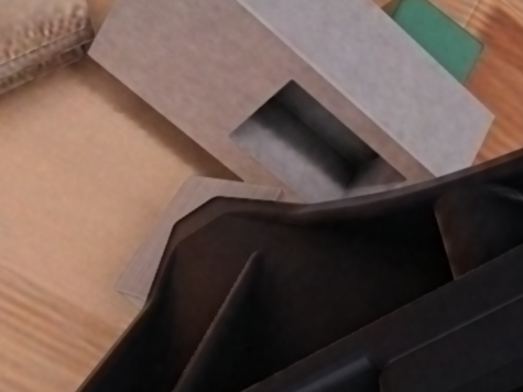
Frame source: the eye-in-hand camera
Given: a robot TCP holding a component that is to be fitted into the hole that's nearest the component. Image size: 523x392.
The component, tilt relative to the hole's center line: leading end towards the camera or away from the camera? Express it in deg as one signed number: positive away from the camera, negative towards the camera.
-9
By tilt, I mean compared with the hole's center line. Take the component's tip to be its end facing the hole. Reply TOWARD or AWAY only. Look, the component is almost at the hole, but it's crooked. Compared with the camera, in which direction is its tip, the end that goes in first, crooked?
TOWARD
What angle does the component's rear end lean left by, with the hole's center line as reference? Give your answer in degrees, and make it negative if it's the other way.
0
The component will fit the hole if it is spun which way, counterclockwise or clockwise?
counterclockwise
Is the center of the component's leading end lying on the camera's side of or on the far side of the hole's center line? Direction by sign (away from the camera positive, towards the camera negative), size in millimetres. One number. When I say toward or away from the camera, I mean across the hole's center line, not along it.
-2.0
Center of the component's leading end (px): [273, 223]
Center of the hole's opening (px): [312, 156]
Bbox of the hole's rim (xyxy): [227, 78, 407, 219]
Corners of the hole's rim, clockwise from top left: [227, 136], [292, 78], [407, 179], [328, 219]
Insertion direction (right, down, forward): [0.46, -0.77, 0.44]
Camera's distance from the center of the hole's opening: 17.3 cm
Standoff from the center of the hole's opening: 20.8 mm
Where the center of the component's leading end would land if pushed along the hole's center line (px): [316, 153]
